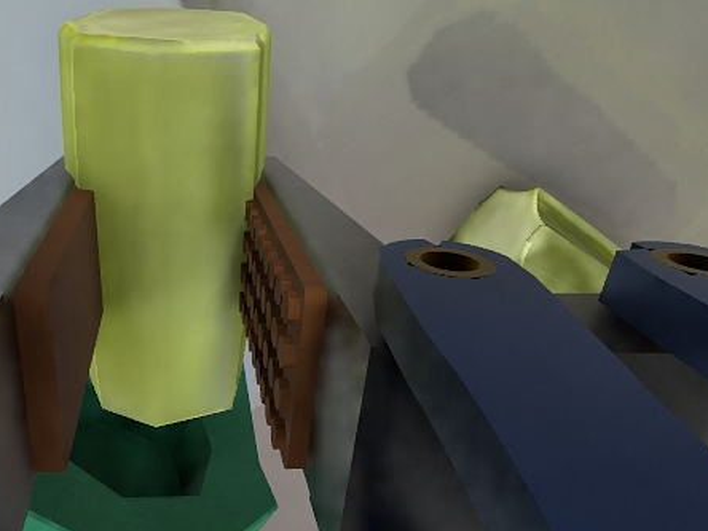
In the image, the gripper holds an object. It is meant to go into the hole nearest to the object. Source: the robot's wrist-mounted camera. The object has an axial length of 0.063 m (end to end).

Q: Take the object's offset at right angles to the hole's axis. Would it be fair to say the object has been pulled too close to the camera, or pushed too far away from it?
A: pushed

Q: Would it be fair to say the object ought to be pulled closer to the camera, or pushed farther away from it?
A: pulled
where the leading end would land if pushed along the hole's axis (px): (141, 423)

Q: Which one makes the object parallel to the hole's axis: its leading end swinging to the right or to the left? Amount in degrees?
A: 21° left

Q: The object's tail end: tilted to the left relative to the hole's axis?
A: yes
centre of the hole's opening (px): (139, 433)
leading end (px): (168, 375)
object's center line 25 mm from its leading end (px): (169, 265)

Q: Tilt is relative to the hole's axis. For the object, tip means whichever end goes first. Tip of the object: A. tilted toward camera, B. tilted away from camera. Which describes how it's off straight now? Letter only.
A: B

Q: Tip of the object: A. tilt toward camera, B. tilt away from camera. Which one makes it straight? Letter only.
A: A
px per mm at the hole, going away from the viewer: 3.4
